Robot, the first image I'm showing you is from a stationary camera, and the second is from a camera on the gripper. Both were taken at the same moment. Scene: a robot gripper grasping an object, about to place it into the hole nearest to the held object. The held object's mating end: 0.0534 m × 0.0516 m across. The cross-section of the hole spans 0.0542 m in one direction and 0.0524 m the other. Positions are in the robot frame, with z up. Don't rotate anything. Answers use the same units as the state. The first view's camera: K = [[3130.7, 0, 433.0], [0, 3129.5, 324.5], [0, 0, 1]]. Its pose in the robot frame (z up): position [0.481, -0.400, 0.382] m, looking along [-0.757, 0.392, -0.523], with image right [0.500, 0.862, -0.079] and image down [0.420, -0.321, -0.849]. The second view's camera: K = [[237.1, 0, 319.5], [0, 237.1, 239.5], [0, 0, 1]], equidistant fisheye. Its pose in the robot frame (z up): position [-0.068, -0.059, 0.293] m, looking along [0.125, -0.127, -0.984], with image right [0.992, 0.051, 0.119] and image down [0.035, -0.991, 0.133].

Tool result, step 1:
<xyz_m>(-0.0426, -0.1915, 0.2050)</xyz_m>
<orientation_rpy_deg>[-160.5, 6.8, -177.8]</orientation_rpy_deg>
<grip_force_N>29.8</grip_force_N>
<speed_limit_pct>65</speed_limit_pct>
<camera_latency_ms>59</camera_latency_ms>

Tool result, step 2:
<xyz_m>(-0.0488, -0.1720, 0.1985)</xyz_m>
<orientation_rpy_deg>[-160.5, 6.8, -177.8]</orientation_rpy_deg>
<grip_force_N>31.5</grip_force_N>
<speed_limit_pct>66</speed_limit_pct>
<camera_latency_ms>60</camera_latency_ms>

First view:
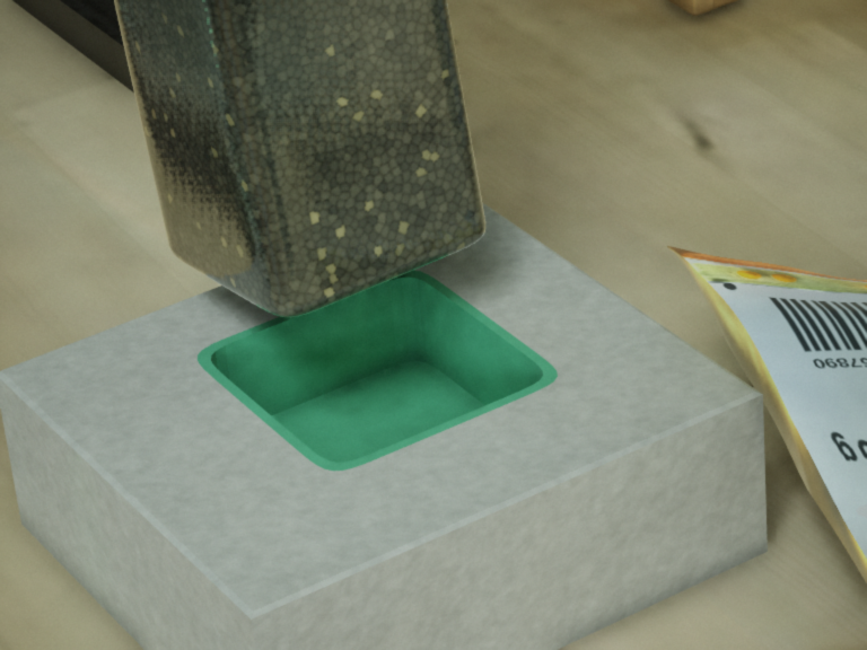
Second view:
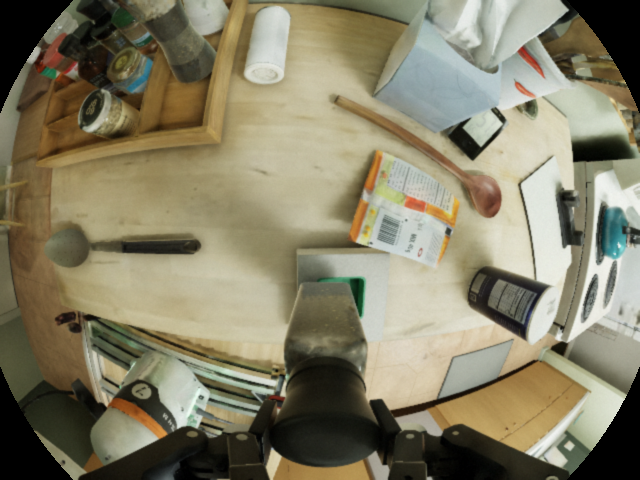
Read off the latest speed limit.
66%
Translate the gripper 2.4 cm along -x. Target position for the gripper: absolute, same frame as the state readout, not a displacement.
(-0.0728, -0.1720, 0.1985)
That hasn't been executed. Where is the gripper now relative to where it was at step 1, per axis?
(-0.0062, 0.0195, -0.0065)
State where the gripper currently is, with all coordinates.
(-0.0488, -0.1720, 0.1985)
